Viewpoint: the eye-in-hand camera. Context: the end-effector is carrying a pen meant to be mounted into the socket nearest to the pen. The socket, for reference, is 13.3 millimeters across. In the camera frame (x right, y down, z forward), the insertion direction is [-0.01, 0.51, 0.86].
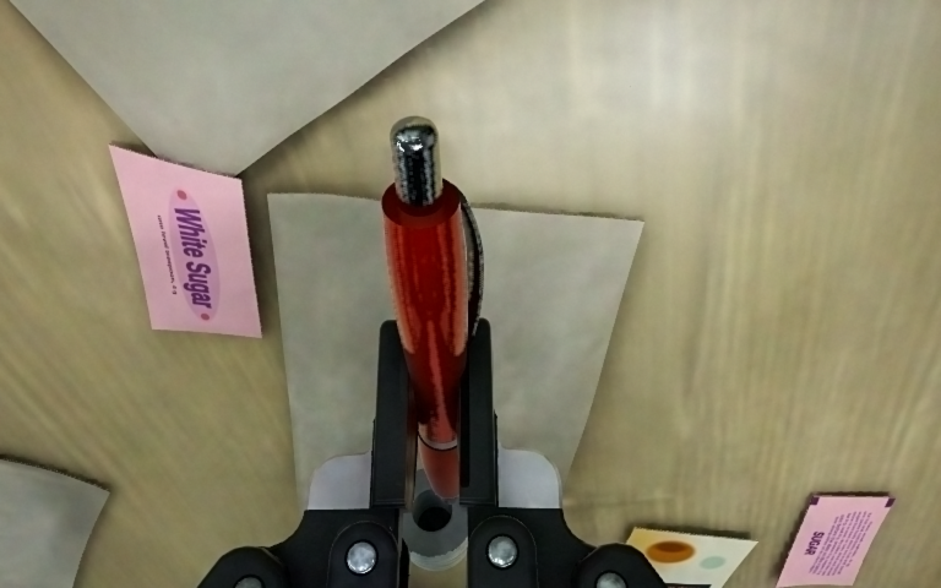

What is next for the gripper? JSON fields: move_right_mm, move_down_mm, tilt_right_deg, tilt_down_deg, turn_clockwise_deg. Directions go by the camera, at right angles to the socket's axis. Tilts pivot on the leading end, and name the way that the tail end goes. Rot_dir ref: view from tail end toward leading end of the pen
{"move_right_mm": -6.2, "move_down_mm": 1.1, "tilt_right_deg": 1, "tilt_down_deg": 6, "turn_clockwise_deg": 0}
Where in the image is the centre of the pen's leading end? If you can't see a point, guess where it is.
(450, 498)
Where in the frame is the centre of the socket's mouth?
(432, 510)
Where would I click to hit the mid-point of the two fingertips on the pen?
(440, 338)
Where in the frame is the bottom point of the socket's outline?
(431, 531)
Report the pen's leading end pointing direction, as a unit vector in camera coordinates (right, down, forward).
[0.01, 0.61, 0.79]
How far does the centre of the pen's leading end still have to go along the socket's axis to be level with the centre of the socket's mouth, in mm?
Unclear when looking along the axis: about 3 to 25 mm. A look from the side would settle it.
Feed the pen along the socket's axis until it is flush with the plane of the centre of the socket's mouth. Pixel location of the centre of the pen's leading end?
(451, 506)
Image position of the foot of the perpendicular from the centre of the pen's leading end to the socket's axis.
(430, 501)
